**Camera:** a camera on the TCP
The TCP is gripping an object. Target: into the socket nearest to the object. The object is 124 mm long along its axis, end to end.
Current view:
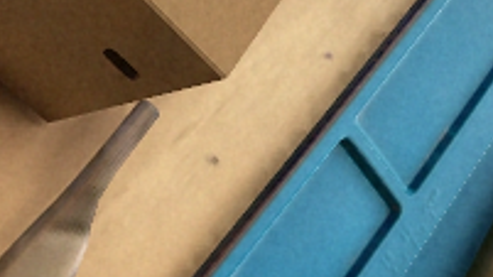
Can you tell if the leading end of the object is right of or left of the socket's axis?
Right
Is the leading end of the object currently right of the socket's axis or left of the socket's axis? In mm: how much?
Right, 6.8 mm
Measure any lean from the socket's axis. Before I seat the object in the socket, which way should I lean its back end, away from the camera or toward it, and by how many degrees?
Toward the camera, by 7.3 degrees.
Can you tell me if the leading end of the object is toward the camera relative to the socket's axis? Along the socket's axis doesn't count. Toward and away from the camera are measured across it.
Yes
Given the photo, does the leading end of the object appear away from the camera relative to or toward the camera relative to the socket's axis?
Toward
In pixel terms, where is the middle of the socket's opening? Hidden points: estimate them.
(121, 64)
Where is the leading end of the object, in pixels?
(152, 104)
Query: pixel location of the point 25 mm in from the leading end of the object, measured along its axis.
(42, 250)
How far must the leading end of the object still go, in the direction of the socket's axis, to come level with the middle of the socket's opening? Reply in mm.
3.7 mm
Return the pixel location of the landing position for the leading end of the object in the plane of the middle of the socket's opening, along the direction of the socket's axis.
(166, 84)
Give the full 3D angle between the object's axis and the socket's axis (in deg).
7.4°
